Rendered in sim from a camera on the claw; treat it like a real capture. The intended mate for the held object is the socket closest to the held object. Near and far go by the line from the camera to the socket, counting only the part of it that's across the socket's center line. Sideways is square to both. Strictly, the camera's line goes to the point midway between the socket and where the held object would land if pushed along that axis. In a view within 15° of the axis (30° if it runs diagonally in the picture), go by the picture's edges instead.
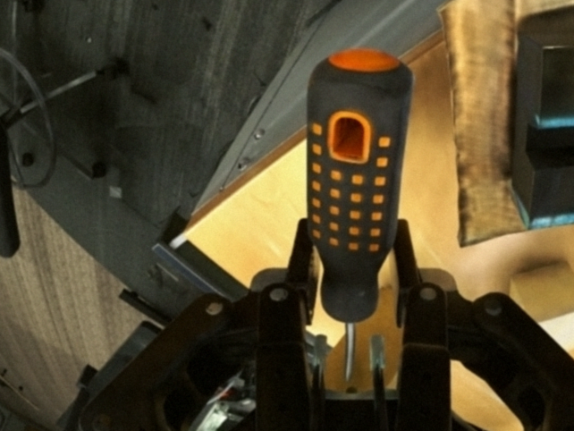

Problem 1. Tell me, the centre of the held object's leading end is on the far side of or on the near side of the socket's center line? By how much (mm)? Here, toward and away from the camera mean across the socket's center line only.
Far side, 6 mm
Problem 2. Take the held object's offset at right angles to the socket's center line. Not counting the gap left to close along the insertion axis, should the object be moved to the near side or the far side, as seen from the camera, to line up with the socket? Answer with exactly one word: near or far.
near
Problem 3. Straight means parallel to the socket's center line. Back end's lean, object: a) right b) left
a
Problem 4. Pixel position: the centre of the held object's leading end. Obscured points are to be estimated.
[347, 381]
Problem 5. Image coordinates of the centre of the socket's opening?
[351, 391]
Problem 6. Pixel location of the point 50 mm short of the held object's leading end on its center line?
[349, 333]
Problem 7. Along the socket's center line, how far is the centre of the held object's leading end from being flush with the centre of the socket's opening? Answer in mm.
2 mm
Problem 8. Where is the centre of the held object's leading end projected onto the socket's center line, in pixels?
[350, 389]
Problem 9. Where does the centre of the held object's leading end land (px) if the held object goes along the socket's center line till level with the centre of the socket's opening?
[348, 383]
